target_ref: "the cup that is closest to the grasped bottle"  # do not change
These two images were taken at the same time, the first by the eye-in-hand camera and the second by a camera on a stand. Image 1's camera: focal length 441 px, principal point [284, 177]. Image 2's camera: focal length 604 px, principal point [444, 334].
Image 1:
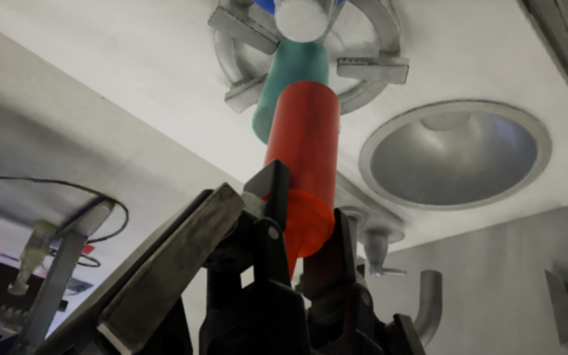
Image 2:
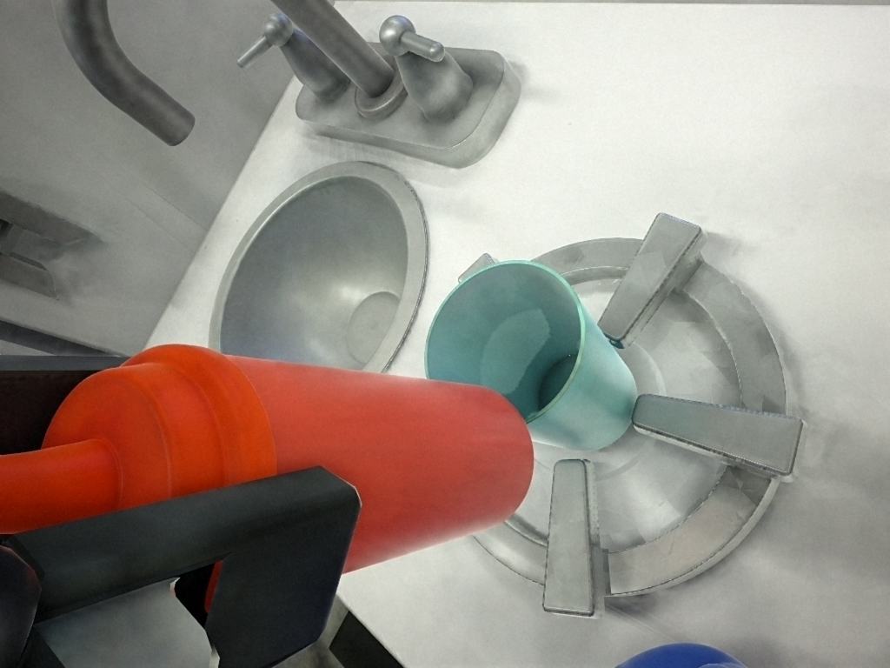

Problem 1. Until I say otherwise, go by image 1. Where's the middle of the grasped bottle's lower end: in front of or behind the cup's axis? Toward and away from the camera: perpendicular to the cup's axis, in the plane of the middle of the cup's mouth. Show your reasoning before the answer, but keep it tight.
Image 1: leading end at [308, 107], cup at [290, 129]
Image 2: leading end at [468, 456], cup at [498, 342]
Let g be the gap along the axis, d the offset away from image 1's camera, and s the offset to the right in image 1
s ≈ 8.5 mm
In image 1 it looks -13.3 mm out along the axis: 0.76 g + 0.65 d - 0.01 s = -13.3
In image 2 it looks 27.3 mm across the axis (down is positive): -0.67 d + 0.74 s = 27.3
Solving: g = 9.4 mm, d = -31.4 mm
Answer: in front
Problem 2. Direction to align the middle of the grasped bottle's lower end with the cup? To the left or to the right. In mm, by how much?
left, 8.5 mm
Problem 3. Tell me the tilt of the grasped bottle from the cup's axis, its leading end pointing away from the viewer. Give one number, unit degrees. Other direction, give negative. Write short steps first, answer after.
Leading end at [308, 107]
50 mm back along its center line: [299, 167]
If it were straight, that would be at [299, 181]
The difference has a component of 12.1 px toward the viewer
At about 1.2 px/mm, that's 12.1 / 1.2 = 10.1 mm
Its back end leans asin(10.1 / 50) = 12° that way, so its leading end points away from the viewer
Answer: +12
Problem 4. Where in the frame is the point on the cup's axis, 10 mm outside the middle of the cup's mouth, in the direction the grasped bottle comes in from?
[288, 141]
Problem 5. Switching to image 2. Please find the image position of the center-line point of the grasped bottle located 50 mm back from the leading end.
[336, 467]
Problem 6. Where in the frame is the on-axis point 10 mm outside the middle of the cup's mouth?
[480, 330]
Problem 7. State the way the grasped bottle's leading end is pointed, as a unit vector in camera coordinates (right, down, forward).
[0.49, 0.14, 0.86]
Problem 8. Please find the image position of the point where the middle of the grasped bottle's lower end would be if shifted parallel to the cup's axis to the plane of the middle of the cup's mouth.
[487, 462]
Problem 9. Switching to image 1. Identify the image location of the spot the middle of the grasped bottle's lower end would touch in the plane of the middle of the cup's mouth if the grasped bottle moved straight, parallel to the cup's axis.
[310, 94]
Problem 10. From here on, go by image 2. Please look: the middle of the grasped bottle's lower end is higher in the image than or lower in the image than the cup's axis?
lower
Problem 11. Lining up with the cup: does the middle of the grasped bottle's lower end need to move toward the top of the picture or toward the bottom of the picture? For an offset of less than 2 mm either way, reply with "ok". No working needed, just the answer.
up
